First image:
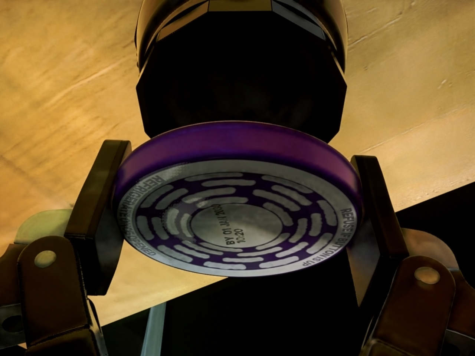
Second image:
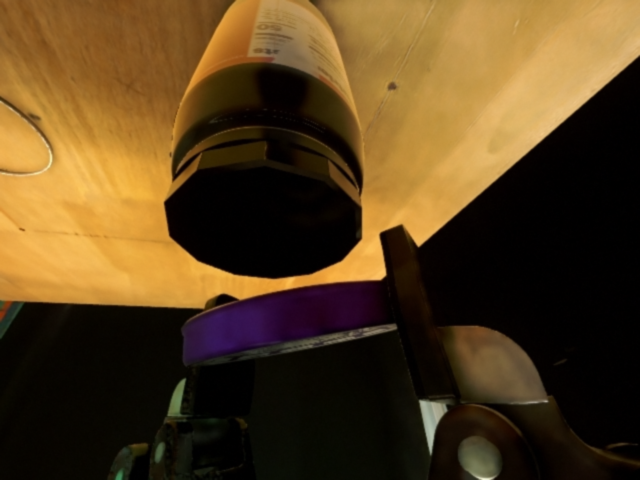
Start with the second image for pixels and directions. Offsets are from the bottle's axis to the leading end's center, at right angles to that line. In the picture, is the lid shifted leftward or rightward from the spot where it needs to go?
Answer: It's shifted rightward.

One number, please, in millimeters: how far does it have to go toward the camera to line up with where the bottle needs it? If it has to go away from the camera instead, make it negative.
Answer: +12.1 mm

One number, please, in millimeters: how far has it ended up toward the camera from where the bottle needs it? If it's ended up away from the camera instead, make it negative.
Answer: -12.1 mm

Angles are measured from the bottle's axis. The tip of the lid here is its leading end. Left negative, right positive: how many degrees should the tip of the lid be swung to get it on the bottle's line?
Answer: 7°

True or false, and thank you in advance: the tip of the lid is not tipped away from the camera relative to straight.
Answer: True

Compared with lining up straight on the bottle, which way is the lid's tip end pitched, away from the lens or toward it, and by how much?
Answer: Toward the lens, 9°

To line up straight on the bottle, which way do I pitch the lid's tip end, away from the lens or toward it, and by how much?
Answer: Away from the lens, 9°
